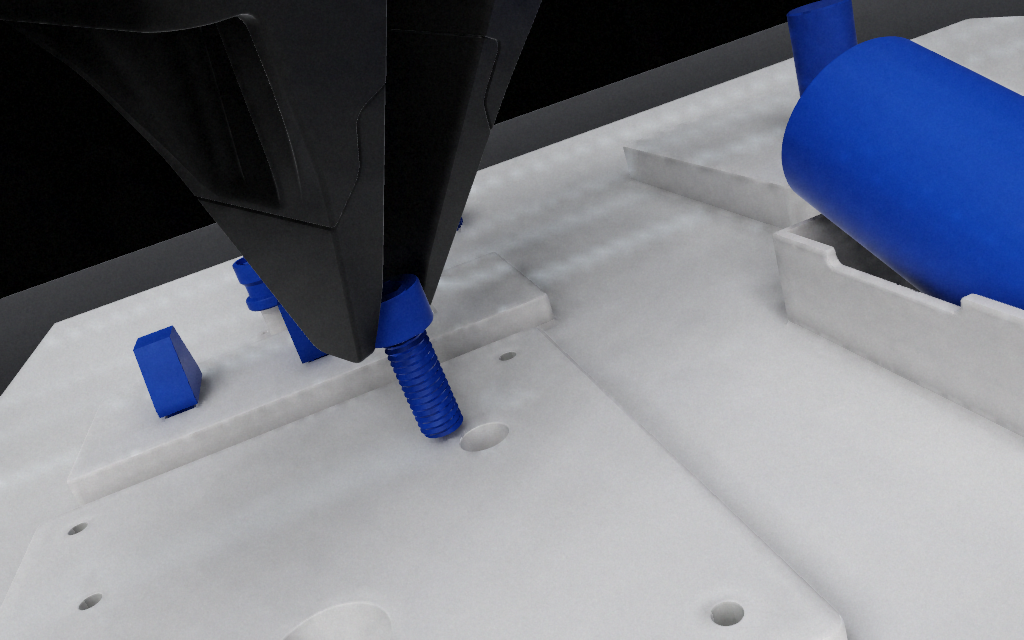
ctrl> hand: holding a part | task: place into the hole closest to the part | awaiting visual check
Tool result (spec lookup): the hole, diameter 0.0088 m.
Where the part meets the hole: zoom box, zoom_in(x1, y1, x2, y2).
zoom_in(330, 220, 590, 480)
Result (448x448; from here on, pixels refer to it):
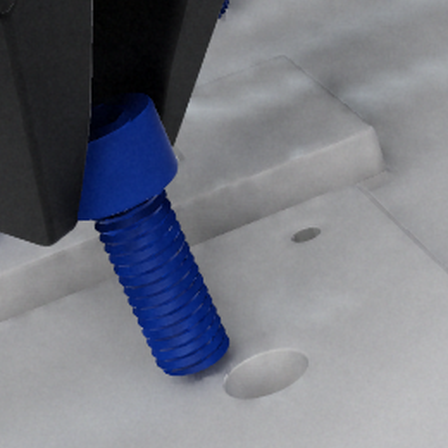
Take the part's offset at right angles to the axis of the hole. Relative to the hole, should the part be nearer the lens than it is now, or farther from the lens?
Nearer
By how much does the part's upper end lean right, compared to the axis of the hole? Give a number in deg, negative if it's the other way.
-3
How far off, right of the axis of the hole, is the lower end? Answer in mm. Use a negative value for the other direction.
-6
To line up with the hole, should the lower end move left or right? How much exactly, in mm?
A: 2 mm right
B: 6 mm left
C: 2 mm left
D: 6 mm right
D
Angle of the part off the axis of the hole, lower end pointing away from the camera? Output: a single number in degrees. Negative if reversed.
1
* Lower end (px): x=194, y=354
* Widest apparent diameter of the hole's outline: 86 px
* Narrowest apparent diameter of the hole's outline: 41 px
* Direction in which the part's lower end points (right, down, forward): [0.33, 0.87, 0.38]
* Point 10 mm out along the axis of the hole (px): x=235, y=288
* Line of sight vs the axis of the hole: 62°
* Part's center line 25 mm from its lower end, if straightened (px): x=115, y=142
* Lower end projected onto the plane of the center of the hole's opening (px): x=199, y=367
